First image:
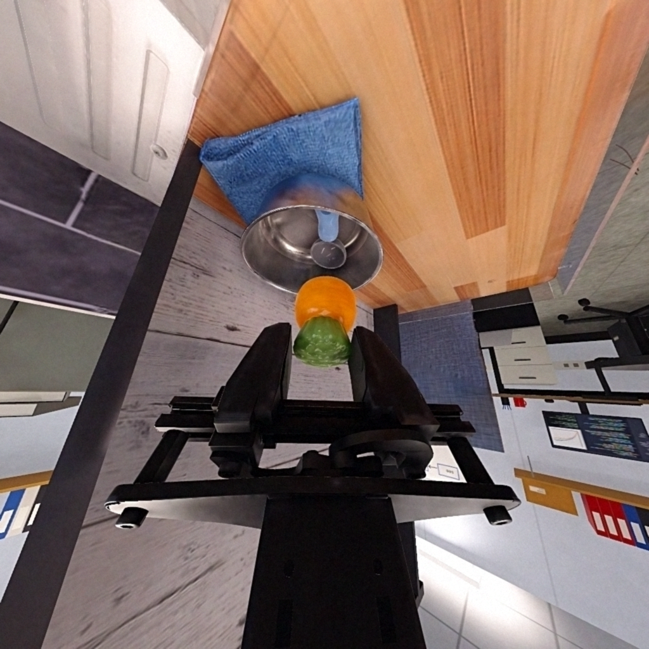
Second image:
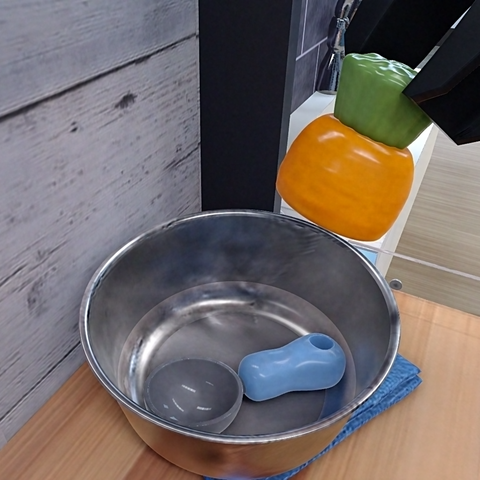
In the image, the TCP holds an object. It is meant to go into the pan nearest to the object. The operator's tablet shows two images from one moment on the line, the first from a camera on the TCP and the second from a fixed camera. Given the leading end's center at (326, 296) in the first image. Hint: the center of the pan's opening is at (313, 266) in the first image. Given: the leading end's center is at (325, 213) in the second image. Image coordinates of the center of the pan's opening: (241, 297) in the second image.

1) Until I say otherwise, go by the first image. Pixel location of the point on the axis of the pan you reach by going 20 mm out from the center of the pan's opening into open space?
(312, 287)

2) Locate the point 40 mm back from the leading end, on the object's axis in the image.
(323, 346)

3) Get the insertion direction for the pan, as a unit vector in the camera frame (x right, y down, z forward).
[0.04, -0.95, 0.30]

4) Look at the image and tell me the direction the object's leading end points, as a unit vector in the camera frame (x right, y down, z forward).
[0.03, -0.76, 0.65]

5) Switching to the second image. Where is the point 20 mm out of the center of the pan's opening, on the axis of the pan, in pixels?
(243, 254)

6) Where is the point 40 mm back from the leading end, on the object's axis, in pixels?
(391, 93)

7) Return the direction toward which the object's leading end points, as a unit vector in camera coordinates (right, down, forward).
[-0.38, 0.82, 0.43]

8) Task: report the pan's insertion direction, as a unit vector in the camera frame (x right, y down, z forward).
[-0.03, 0.80, 0.59]

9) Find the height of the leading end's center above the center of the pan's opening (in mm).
39.4 mm

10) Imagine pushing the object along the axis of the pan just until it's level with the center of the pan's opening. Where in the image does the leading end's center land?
(311, 303)

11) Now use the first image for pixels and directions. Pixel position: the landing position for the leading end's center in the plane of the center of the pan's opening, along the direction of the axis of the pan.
(327, 248)

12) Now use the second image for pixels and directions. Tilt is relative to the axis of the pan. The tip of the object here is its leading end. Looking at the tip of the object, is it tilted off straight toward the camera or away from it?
Toward

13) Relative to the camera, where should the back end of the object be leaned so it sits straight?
Toward the camera

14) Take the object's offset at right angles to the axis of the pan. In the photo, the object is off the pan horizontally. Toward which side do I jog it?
The left side

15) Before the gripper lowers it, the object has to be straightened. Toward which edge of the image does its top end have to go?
Left

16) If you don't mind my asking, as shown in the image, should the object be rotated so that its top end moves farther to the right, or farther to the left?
Its top end should move 19.5° farther to the left.

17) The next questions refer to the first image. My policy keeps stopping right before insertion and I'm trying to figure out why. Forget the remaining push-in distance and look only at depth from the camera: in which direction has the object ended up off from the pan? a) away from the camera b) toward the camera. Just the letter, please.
b

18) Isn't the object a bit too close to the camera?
Yes

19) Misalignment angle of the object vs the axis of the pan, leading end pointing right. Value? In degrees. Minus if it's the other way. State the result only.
1.2
